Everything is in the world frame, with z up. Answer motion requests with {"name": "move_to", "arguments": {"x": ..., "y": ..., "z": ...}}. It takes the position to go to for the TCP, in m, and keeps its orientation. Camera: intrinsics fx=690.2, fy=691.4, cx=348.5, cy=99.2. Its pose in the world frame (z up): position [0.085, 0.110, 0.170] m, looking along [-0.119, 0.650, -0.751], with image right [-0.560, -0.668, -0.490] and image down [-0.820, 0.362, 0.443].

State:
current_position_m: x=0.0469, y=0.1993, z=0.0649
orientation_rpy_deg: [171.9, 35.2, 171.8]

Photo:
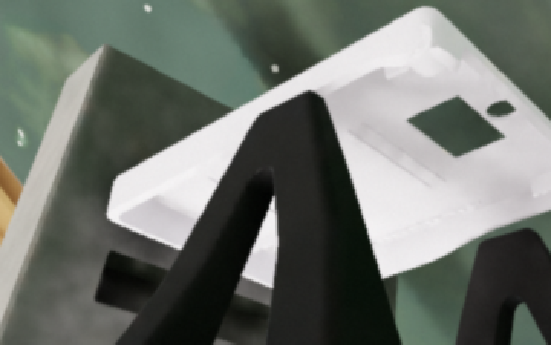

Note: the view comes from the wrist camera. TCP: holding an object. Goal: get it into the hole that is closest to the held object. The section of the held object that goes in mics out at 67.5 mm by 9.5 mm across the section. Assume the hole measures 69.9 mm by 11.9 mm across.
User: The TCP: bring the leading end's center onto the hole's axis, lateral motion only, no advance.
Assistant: {"name": "move_to", "arguments": {"x": 0.0312, "y": 0.1993, "z": 0.0707}}
